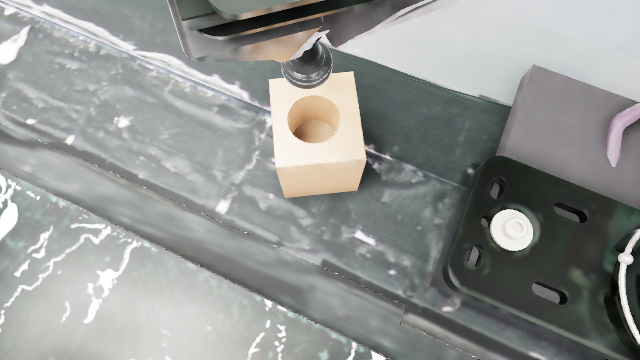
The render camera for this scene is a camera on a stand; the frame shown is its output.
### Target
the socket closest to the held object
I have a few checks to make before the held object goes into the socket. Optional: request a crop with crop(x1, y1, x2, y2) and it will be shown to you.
crop(230, 0, 410, 180)
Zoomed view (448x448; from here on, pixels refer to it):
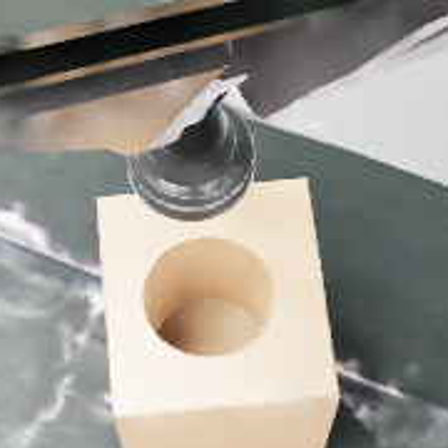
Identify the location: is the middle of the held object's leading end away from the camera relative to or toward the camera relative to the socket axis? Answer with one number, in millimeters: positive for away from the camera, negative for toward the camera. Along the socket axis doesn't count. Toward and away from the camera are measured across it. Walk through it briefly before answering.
Bottom at (191, 166), socket at (208, 296)
Gap along the axis ≈ 28.5 mm
Pushed straight in, it lands at (196, 257)
Its miss has a component of 38.8 px away from the camera
Scale that way ≈ 5.05 px/mm
Offset = 38.8 / 5.05 = 7.7 mm
Answer: 7.7
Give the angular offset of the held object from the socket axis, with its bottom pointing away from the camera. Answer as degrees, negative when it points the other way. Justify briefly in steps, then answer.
Bottom at (191, 166)
10 mm back along its center line: (190, 129)
If it were straight, that would be at (189, 125)
The difference has a component of 3.4 px toward the camera
At about 5.99 px/mm, that's 3.4 / 5.99 = 0.6 mm
Its upper end leans asin(0.6 / 10) = 3° that way, so its bottom points away from the camera
Answer: 3
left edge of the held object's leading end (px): (127, 168)
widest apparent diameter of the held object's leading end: 127 px
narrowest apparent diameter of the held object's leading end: 113 px
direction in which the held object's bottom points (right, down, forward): [-0.01, 0.25, 0.97]
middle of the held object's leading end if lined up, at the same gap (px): (205, 210)
